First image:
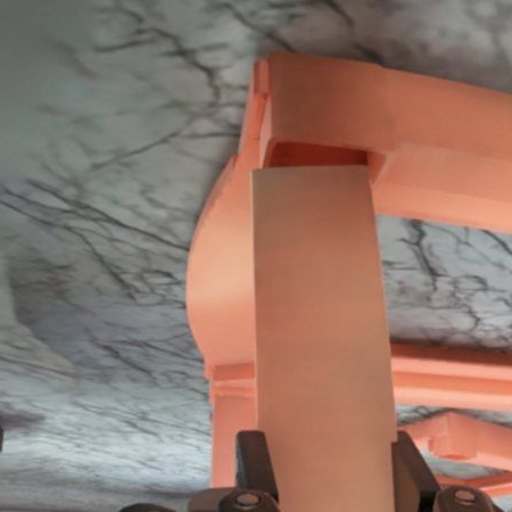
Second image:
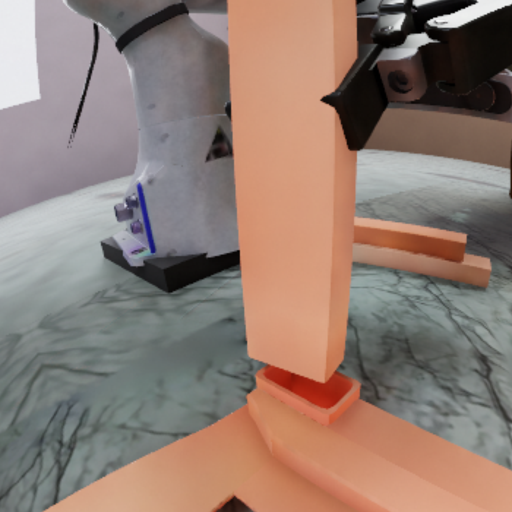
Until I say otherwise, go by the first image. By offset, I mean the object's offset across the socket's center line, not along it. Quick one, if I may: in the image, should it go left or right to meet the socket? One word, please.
right
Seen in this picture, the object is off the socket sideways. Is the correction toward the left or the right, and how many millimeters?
Toward the right, 5.6 mm
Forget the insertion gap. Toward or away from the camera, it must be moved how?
Away from the camera
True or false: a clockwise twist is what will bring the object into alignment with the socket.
True
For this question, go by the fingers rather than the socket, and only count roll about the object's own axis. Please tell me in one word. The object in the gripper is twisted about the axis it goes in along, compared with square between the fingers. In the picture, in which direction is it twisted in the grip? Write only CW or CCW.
CCW
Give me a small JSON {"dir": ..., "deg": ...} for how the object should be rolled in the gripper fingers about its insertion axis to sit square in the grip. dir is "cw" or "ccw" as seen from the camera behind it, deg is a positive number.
{"dir": "cw", "deg": 8}
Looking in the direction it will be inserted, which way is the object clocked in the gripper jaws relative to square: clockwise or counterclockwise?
Counterclockwise
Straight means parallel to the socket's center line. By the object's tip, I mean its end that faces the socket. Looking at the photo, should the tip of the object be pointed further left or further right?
It should be pointed further right.
